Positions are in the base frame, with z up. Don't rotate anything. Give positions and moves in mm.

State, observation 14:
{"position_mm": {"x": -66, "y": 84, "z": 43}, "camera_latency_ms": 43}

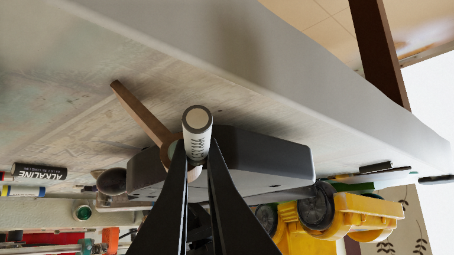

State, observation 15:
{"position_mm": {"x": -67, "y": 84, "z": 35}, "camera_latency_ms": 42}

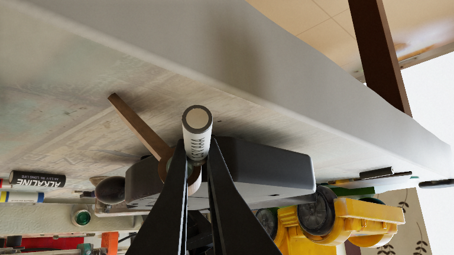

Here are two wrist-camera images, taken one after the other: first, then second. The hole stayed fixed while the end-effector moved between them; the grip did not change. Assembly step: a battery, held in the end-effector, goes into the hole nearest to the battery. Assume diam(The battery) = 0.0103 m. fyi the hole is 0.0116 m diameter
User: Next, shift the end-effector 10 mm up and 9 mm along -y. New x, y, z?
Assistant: {"x": -67, "y": 75, "z": 45}
